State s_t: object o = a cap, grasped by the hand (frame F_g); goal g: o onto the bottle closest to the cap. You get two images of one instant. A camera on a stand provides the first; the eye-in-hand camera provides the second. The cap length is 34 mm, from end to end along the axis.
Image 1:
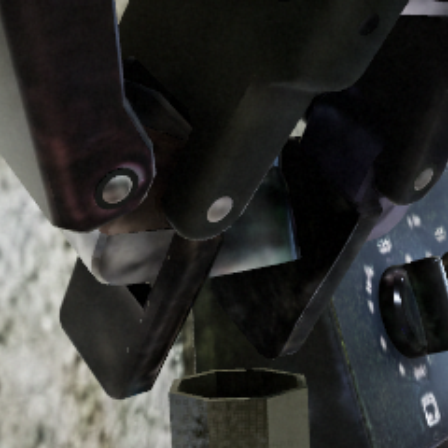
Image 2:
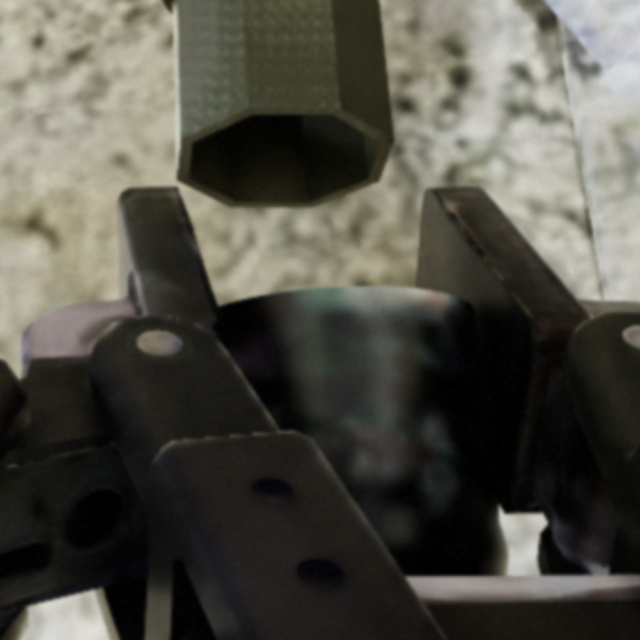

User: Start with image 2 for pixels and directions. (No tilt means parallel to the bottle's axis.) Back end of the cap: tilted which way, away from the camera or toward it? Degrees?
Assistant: Away from the camera, 9°
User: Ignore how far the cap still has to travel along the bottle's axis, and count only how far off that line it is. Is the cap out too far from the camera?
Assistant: Yes
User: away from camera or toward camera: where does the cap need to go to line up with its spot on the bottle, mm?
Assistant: toward camera, 1 mm
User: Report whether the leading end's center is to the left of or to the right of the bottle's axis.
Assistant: right
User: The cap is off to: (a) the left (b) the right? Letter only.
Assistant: b
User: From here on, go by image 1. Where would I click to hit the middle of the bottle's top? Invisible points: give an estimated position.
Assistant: [237, 383]
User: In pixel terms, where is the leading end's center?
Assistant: [212, 274]
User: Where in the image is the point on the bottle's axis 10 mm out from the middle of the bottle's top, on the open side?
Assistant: [234, 327]
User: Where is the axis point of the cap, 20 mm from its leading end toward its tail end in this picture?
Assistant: [190, 159]
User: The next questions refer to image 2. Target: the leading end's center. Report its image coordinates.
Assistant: [327, 323]
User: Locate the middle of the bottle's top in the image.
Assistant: [282, 161]
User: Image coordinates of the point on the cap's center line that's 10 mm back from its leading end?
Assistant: [336, 414]
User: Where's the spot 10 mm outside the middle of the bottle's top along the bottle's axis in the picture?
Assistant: [287, 238]
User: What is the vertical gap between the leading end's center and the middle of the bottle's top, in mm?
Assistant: 20
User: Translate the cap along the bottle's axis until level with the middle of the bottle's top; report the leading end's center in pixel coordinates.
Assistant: [315, 165]
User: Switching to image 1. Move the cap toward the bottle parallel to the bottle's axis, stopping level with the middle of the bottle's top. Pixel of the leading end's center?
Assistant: [218, 386]
